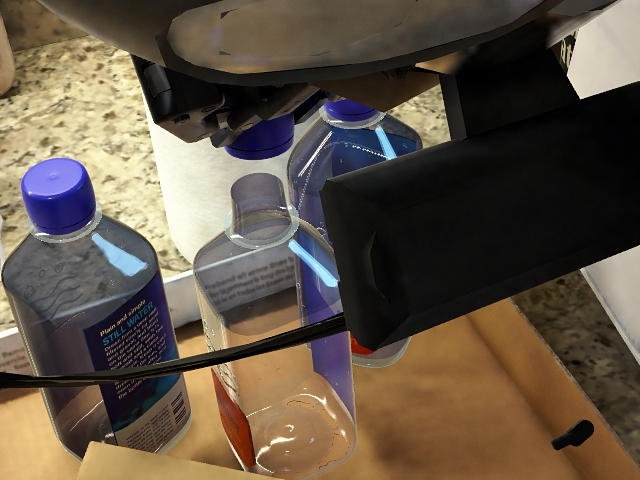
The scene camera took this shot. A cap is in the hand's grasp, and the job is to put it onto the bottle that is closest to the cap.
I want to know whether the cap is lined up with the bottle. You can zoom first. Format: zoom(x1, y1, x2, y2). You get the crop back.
zoom(190, 80, 350, 240)
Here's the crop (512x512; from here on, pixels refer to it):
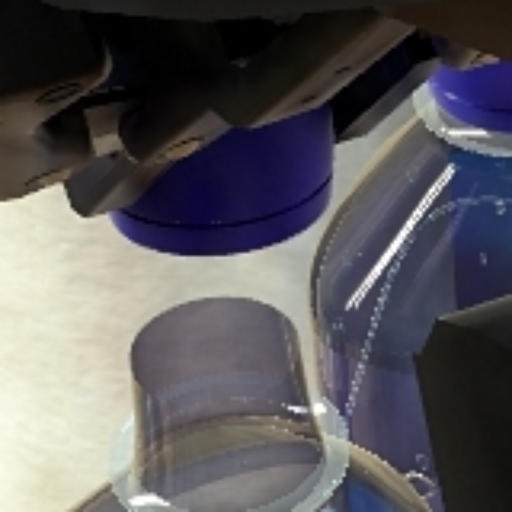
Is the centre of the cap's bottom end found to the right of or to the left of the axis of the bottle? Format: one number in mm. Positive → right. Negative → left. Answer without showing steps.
3.2
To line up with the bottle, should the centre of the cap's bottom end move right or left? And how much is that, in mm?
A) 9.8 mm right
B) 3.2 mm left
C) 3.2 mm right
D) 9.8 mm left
B
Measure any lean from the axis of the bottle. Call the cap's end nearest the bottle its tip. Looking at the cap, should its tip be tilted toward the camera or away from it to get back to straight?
away
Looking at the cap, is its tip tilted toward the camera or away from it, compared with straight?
toward
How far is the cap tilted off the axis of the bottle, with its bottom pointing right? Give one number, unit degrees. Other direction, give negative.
-1
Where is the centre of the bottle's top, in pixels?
(214, 350)
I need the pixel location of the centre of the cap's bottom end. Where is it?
(220, 205)
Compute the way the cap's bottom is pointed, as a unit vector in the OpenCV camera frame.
[0.07, 0.85, 0.53]
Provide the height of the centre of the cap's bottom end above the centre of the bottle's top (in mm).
24.7 mm
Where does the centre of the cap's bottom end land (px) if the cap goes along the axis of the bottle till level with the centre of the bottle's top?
(239, 350)
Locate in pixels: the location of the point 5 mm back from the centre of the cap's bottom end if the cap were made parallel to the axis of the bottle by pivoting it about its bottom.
(216, 174)
